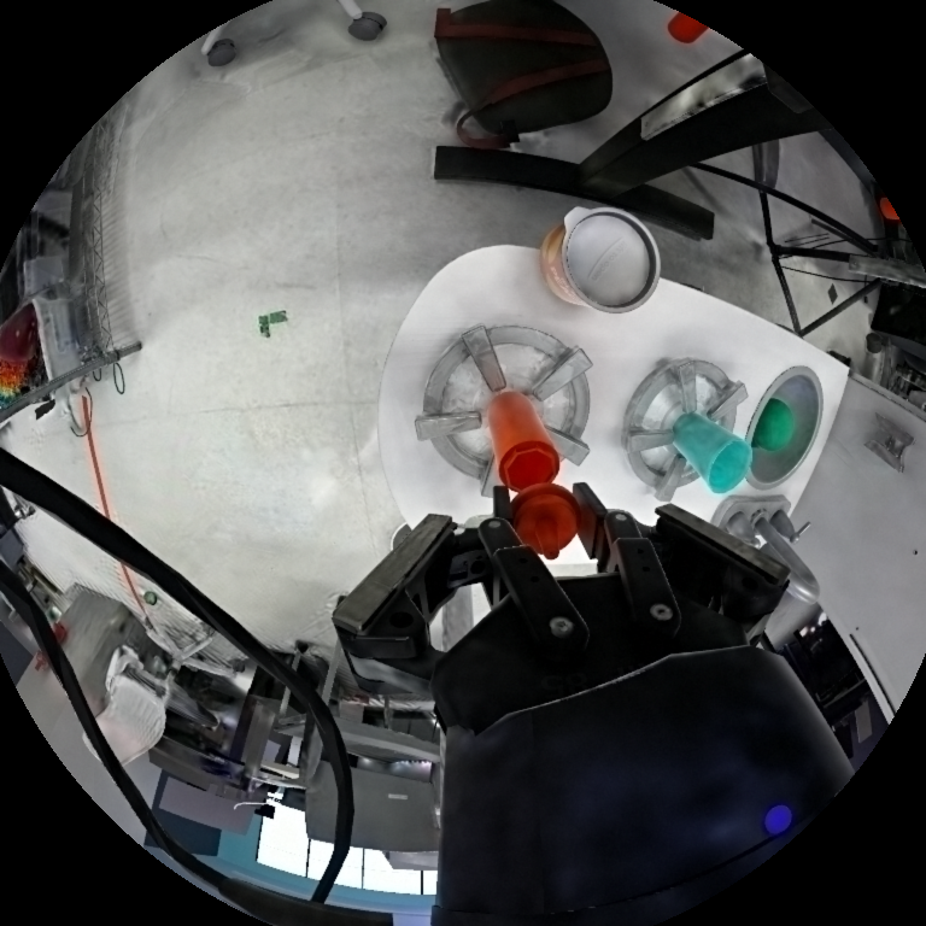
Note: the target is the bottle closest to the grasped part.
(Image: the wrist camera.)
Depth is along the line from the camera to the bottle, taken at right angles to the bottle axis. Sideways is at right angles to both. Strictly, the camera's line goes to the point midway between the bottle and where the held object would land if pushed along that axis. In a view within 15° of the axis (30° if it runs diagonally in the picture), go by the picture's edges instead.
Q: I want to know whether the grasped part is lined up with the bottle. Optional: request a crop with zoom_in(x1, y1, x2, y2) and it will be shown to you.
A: zoom_in(420, 390, 640, 610)
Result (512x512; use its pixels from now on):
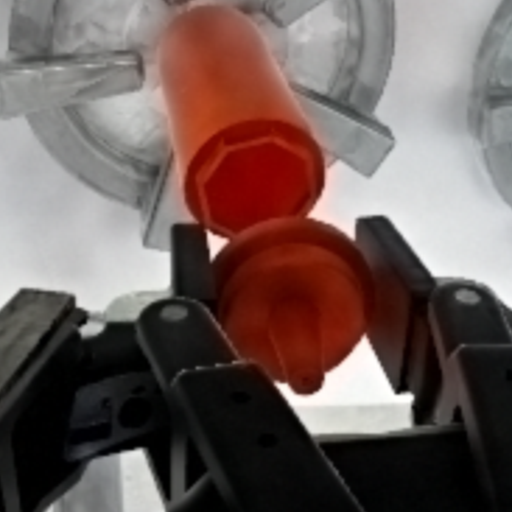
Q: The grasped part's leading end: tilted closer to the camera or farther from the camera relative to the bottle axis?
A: farther
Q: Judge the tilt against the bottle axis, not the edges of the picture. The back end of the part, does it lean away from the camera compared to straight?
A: No
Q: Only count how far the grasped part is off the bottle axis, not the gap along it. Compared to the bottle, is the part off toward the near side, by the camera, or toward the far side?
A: Toward the far side, 3.9 mm.
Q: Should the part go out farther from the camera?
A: No
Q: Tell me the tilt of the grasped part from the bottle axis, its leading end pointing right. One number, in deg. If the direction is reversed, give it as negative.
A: 0
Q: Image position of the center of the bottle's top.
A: [258, 191]
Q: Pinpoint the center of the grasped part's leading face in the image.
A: [286, 295]
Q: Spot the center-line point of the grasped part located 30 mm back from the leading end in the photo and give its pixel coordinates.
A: [312, 375]
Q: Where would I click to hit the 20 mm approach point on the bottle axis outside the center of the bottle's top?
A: [277, 240]
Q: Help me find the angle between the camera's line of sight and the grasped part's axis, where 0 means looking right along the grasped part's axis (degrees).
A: 29°
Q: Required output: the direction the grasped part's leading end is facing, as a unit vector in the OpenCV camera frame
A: [0.06, -0.32, 0.95]
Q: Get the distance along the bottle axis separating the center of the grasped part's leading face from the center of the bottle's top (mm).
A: 33.4 mm
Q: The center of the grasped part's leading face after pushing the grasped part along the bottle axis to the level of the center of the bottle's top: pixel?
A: [255, 207]
